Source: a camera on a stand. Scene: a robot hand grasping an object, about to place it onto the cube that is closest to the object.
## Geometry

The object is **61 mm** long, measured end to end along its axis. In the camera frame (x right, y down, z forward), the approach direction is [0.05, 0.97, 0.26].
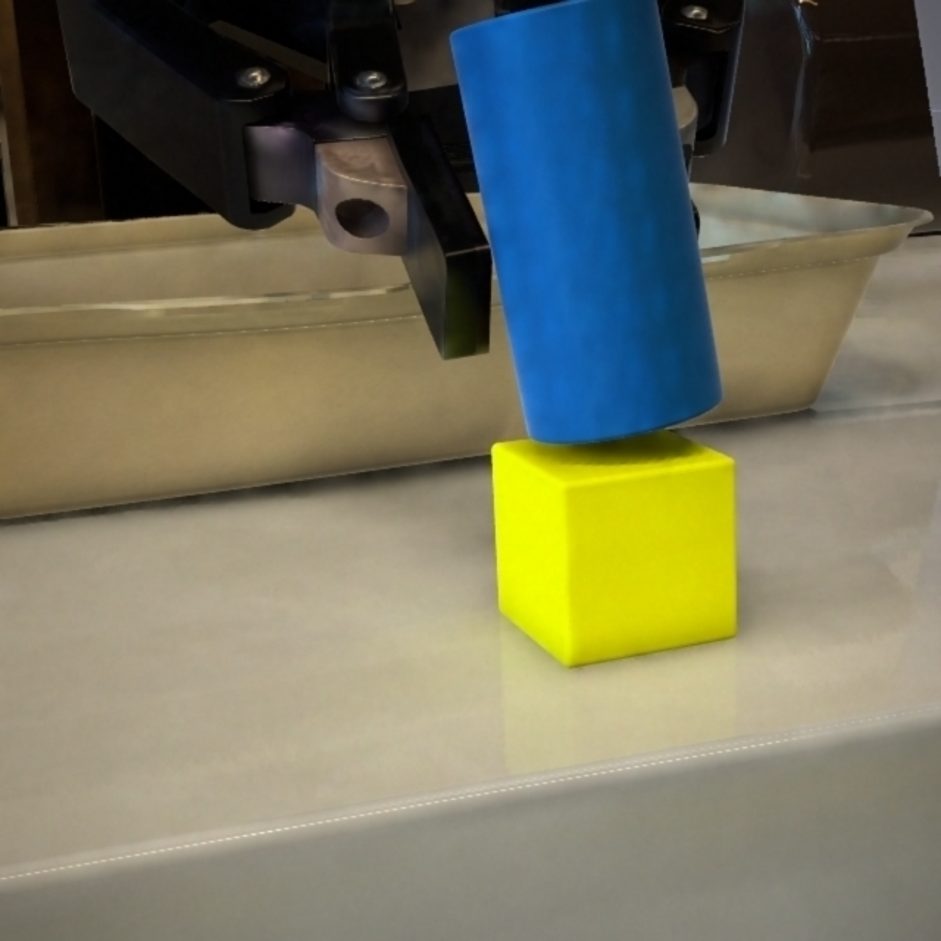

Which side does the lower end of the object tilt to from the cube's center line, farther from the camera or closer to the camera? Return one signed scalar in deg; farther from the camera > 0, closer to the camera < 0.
-2.2
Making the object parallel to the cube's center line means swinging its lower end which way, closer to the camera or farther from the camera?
Farther
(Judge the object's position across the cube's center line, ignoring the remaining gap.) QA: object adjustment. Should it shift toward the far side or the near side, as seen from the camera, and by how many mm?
Near side, 3 mm
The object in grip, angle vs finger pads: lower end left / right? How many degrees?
3.1 degrees right
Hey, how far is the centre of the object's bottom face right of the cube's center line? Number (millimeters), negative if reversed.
3
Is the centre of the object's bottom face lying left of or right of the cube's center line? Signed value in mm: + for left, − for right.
-3
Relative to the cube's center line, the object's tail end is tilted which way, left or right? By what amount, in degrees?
9.7 degrees left
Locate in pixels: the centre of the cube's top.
[609, 449]
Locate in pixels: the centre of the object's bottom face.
[625, 417]
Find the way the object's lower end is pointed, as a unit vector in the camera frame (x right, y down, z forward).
[0.21, 0.96, 0.20]
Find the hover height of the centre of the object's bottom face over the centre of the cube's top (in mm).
4
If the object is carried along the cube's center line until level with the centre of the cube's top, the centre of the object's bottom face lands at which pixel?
[626, 443]
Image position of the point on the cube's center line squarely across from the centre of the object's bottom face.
[608, 423]
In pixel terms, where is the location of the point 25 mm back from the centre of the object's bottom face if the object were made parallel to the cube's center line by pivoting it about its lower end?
[622, 252]
